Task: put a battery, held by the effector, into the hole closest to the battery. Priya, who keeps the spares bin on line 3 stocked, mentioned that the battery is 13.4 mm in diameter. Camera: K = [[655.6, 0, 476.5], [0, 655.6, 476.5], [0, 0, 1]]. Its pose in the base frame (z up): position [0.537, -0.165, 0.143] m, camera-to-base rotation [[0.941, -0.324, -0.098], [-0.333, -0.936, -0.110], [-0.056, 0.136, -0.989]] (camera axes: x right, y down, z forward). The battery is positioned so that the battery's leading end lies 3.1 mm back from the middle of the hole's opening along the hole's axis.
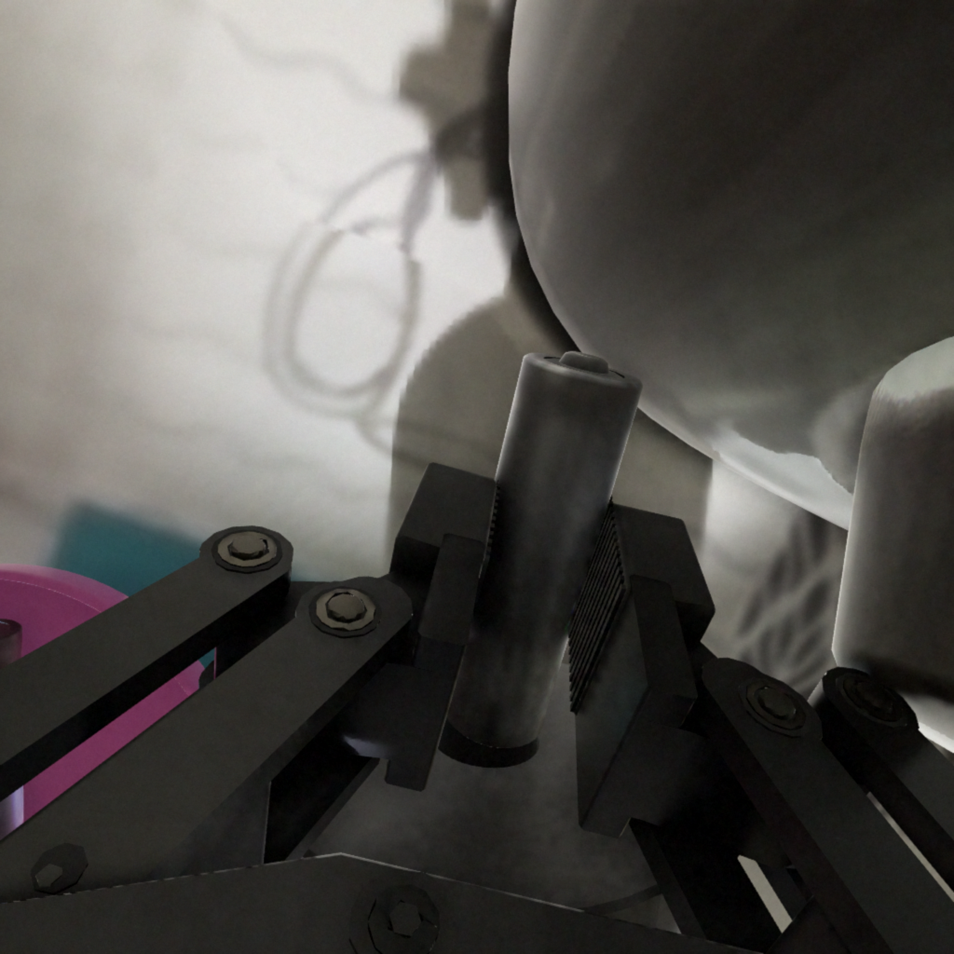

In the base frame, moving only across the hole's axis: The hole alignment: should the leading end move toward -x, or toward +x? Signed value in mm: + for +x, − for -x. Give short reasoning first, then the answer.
Move to the right ≈ -0.6 mm, along [0.91, -0.42, 0.01]
Move away from the viewer ≈ -0.1 mm, along [0.01, -0.01, -1.00]
x: -0.6 × 0.91 + -0.1 × 0.01 = -0.5 mm
Answer: -0.5

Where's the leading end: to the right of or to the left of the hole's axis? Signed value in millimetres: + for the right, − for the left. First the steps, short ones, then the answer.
Leading end at [491, 713], hole at [484, 735]
Gap along the axis ≈ 3.1 mm
Pushed straight in, it lands at [489, 736]
Its miss has a component of 4.5 px to the right
Scale that way ≈ 7.56 px/mm
Offset = 4.5 / 7.56 = 0.6 mm
Answer: 0.6

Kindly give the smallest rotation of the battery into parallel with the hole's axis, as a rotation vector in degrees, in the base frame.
[-9, 4, 8]

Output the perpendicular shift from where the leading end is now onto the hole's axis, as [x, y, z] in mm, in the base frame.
[-0.5, 0.2, 0.1]

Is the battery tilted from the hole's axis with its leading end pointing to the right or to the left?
Left

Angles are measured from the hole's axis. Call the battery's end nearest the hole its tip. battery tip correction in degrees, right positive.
8

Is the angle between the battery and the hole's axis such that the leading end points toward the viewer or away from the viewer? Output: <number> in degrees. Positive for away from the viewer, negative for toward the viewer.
9

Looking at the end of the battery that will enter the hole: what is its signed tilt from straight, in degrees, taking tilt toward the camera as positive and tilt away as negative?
-9°
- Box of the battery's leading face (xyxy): [441, 681, 541, 751]
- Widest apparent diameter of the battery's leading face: 103 px
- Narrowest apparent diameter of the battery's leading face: 64 px
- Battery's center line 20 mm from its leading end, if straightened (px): [506, 567]
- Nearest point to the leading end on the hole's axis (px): [487, 713]
